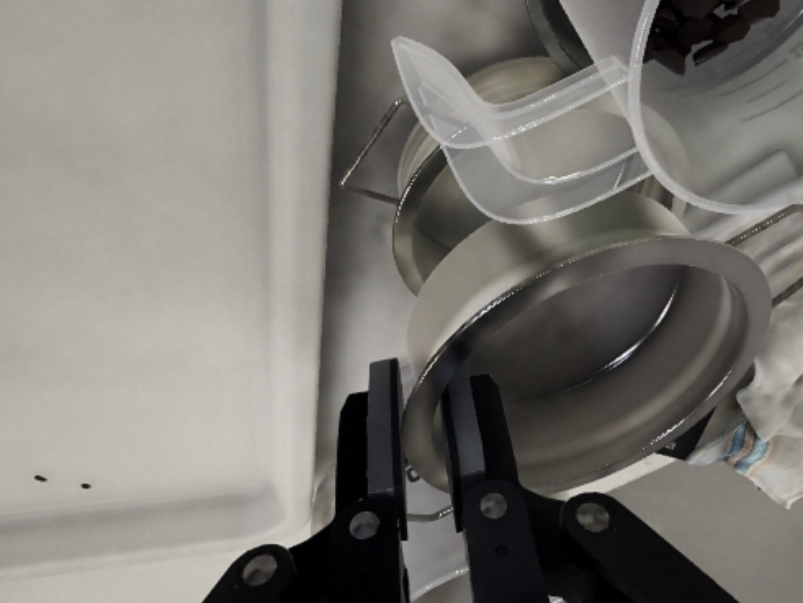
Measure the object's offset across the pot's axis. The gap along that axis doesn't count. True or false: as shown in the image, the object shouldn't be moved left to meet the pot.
True
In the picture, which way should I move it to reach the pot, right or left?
right
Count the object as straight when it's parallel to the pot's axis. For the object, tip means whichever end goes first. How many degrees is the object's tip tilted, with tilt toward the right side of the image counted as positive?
-4.8°
